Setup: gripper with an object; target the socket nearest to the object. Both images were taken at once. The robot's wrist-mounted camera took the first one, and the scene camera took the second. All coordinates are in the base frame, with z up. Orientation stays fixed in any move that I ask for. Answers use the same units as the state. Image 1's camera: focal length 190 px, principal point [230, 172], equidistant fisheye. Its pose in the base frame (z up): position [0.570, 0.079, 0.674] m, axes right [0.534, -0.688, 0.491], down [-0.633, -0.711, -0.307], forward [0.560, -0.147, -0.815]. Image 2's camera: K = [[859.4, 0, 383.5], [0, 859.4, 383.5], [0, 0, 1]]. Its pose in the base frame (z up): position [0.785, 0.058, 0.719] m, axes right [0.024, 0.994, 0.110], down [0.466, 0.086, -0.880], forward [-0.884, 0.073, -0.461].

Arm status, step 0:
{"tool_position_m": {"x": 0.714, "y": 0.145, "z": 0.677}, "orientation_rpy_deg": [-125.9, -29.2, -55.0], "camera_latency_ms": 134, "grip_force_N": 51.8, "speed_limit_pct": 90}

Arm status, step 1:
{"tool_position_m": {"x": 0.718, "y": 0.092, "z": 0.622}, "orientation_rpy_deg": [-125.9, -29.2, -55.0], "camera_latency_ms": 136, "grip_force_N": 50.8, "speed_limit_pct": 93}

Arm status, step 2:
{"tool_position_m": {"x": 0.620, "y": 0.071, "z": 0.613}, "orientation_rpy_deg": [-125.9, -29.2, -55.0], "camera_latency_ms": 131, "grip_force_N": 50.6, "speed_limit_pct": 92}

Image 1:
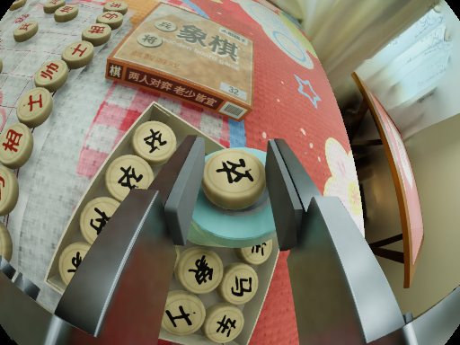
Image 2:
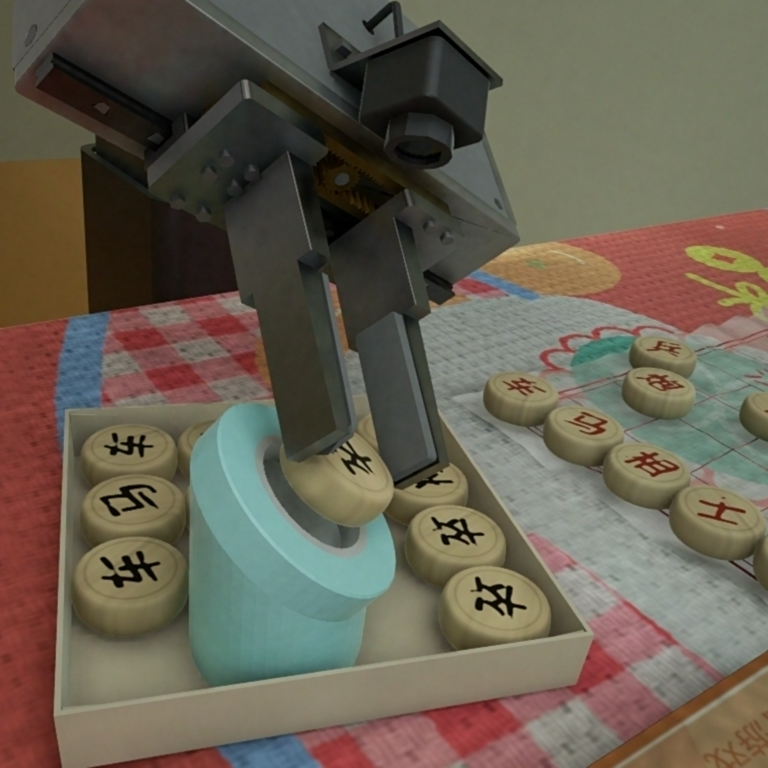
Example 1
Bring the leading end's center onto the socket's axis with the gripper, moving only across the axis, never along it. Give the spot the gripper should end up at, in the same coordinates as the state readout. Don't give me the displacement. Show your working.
Now at {"x": 0.620, "y": 0.071, "z": 0.613}
Move by {"x": 0.003, "y": -0.001, "z": 0.001}
x: 0.620 + 0.003 = 0.623
y: 0.071 - 0.001 = 0.070
z: 0.613 + 0.001 = 0.614
Final answer: {"x": 0.623, "y": 0.070, "z": 0.614}
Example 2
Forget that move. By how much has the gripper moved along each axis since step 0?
{"x": -0.094, "y": -0.074, "z": -0.064}
